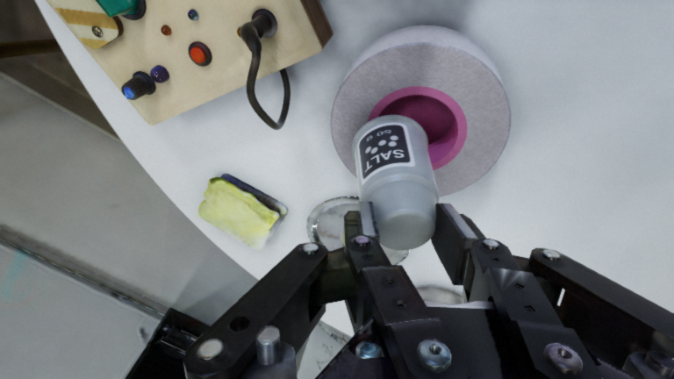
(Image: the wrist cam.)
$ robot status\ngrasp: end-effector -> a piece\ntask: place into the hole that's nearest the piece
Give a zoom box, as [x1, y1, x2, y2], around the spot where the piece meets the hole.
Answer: [280, 60, 490, 270]
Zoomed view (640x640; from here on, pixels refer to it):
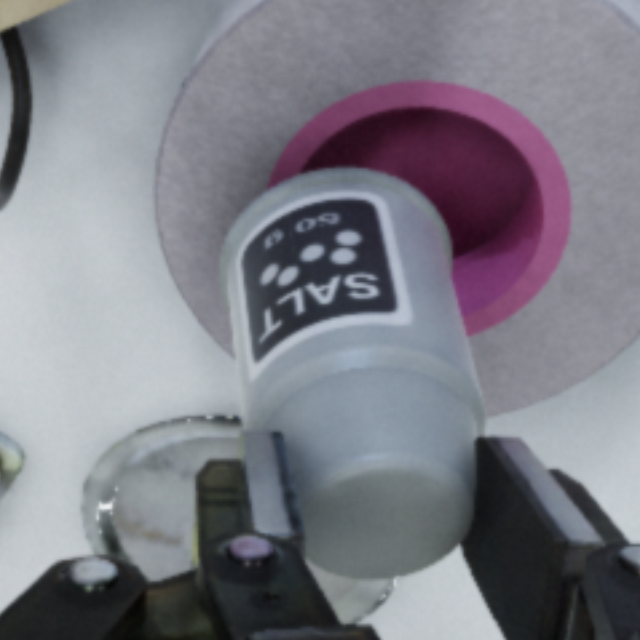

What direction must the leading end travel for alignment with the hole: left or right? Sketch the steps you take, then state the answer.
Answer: Leading end at (333, 265), hole at (412, 224)
Gap along the axis ≈ 5.3 mm
Pushed straight in, it lands at (335, 251)
Its miss has a component of 72.1 px left
Scale that way ≈ 5.02 px/mm
Offset = 72.1 / 5.02 = 14.4 mm
=> Right

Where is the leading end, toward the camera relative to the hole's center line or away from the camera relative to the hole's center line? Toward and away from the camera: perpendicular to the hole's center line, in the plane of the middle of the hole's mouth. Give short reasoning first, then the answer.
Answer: Leading end at (333, 265), hole at (412, 224)
Gap along the axis ≈ 5.3 mm
Pushed straight in, it lands at (335, 251)
Its miss has a component of 34.8 px away from the camera
Scale that way ≈ 4.3 px/mm
Offset = 34.8 / 4.3 = 8.1 mm
=> Away

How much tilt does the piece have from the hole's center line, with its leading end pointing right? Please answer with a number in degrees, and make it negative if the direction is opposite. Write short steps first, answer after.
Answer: Leading end at (333, 265)
50 mm back along its center line: (363, 434)
If it were straight, that would be at (304, 424)
The difference has a component of 60.4 px right
At about 6.09 px/mm, that's 60.4 / 6.09 = 9.9 mm
Its rear end leans asin(9.9 / 50) = 11° that way, so its leading end points left
=> -11

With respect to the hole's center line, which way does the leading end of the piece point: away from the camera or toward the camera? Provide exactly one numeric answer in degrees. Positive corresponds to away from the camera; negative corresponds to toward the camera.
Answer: -2

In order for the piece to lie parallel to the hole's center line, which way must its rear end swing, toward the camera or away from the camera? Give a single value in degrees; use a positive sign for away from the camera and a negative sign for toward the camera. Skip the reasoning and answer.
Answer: -2

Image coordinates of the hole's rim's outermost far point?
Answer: (396, 325)

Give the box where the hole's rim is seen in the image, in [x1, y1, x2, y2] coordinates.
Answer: [289, 107, 543, 325]

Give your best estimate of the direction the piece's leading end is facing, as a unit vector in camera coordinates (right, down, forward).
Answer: [0.01, -0.66, 0.75]

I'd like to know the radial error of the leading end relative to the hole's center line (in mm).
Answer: 16.5
